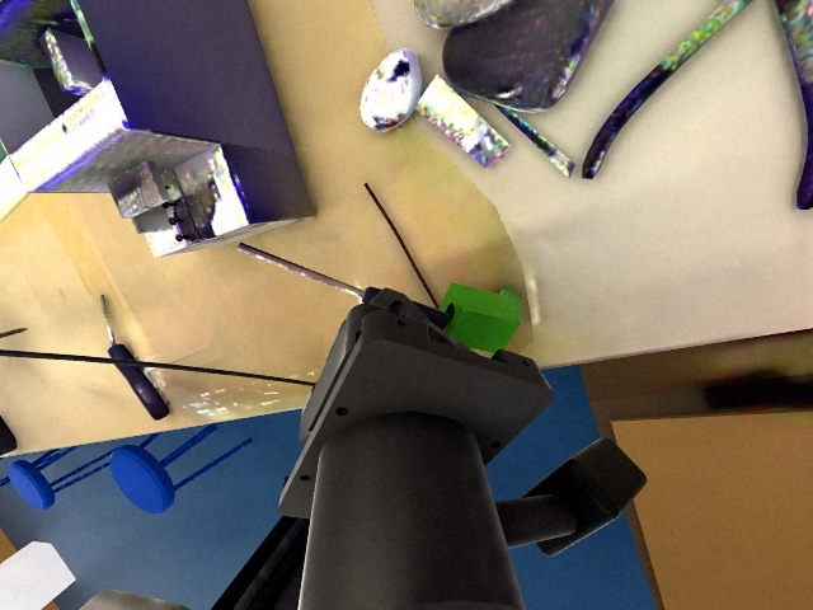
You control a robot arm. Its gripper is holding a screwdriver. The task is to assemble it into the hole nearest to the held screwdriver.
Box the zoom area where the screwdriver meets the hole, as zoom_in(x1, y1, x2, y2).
zoom_in(370, 240, 500, 370)
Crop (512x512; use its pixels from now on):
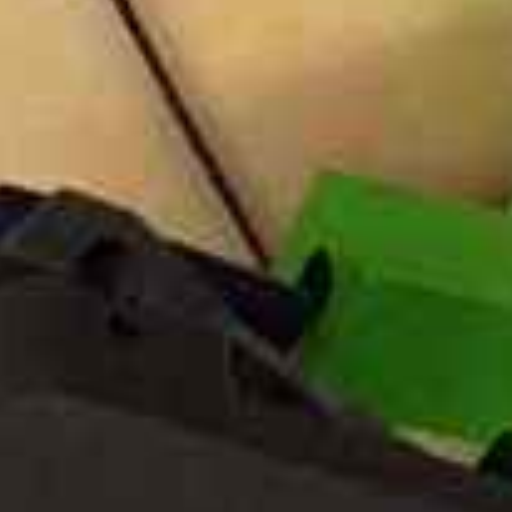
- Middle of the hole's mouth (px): (312, 291)
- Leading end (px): (297, 326)
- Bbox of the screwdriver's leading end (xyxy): [279, 292, 315, 360]
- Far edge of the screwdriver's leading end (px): (283, 322)
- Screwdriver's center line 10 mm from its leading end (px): (243, 306)
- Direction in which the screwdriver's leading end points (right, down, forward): [0.91, 0.33, 0.27]
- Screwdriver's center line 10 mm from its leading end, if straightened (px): (241, 314)
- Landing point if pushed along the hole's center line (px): (305, 328)

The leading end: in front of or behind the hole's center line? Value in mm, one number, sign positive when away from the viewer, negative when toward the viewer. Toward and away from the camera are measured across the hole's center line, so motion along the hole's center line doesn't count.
0

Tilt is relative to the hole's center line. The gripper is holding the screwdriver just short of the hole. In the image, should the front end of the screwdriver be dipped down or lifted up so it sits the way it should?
up
